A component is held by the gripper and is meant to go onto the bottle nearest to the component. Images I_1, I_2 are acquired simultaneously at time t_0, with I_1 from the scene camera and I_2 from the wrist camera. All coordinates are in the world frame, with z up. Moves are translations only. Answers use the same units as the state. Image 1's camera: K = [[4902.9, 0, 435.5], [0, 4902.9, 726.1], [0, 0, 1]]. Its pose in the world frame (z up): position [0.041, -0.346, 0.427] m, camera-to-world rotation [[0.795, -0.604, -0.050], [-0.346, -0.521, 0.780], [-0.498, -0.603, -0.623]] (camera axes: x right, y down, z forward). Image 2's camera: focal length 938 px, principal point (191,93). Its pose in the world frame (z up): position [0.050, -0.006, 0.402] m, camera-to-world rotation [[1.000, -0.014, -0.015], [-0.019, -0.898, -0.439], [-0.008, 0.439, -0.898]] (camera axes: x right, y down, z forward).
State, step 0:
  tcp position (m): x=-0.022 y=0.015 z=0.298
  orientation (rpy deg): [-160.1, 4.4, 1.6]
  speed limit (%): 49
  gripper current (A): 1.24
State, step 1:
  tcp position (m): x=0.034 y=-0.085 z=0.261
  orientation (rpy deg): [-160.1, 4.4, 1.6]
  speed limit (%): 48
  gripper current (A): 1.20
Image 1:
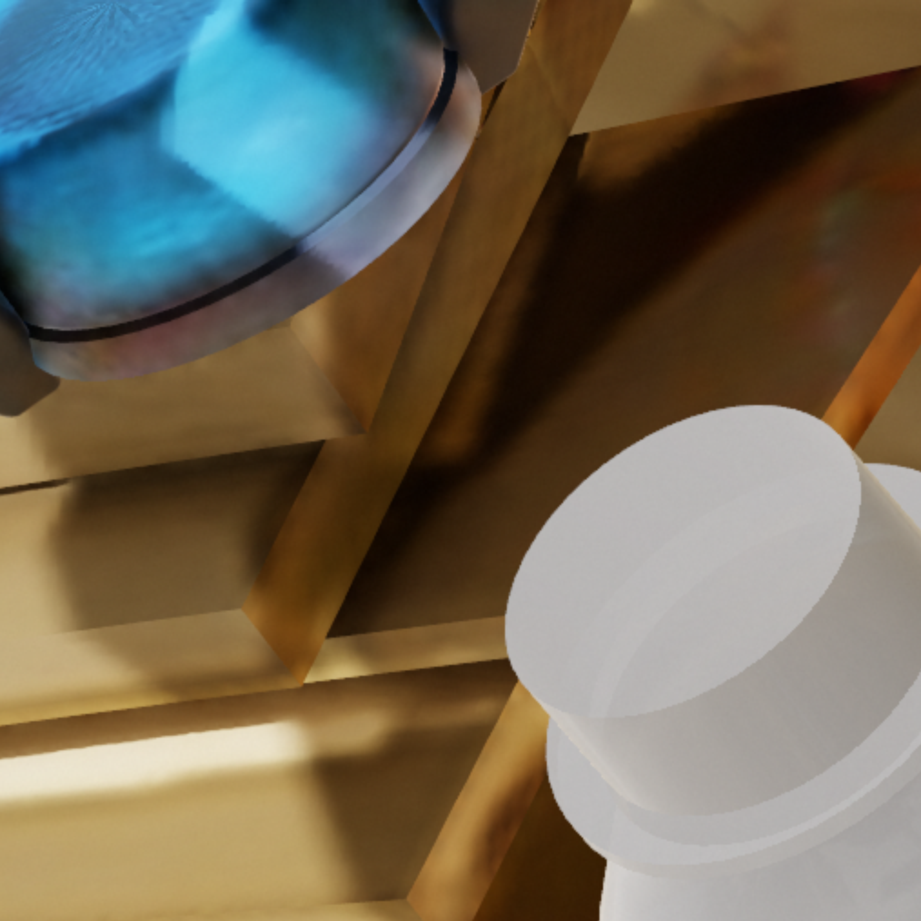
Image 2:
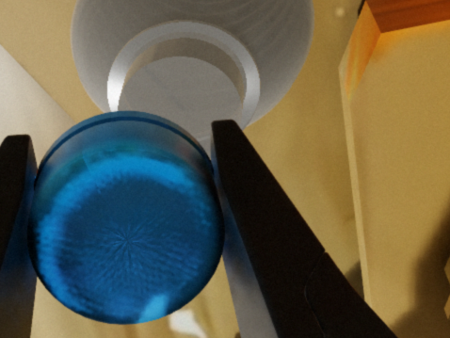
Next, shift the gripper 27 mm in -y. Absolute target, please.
x=0.034 y=-0.112 z=0.261
